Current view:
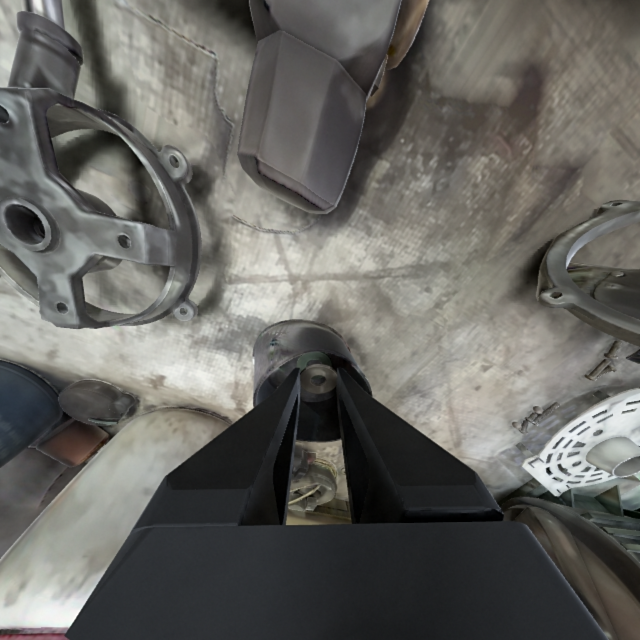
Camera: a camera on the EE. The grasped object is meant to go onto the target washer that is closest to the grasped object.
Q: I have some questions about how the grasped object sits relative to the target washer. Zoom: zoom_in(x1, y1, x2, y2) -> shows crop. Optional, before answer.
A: zoom_in(270, 300, 380, 410)
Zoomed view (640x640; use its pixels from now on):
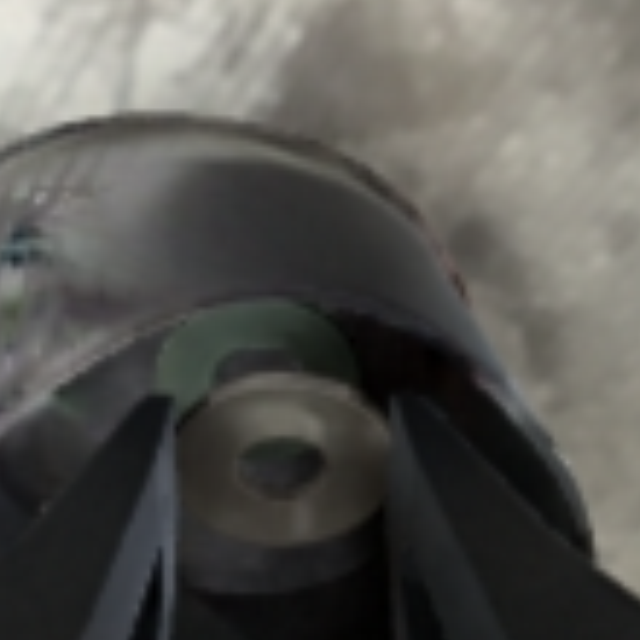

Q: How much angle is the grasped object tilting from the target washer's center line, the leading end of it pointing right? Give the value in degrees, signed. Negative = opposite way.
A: 1

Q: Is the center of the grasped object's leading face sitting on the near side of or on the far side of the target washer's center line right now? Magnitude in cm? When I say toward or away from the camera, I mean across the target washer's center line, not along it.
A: 1.0 cm to the near side

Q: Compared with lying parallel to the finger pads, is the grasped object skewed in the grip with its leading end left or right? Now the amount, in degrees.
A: Can't tell exactly from this view: probably between 37° left and 33° right. I'd look again from closer, or from another side.

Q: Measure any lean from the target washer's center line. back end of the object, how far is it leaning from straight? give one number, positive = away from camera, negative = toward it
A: +5°

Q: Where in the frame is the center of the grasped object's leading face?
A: (282, 455)

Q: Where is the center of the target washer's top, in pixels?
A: (259, 383)

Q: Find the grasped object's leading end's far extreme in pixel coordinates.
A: (283, 531)

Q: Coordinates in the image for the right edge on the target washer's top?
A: (364, 380)

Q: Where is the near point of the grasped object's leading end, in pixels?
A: (280, 370)

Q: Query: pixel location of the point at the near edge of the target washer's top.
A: (257, 296)

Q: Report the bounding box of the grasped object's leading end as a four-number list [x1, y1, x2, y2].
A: [169, 371, 395, 530]

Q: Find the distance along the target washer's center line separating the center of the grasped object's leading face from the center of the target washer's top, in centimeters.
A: 2.3

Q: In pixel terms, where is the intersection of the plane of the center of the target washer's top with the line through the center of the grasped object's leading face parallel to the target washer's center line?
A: (277, 320)

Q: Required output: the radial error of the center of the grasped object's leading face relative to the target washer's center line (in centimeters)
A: 1.0
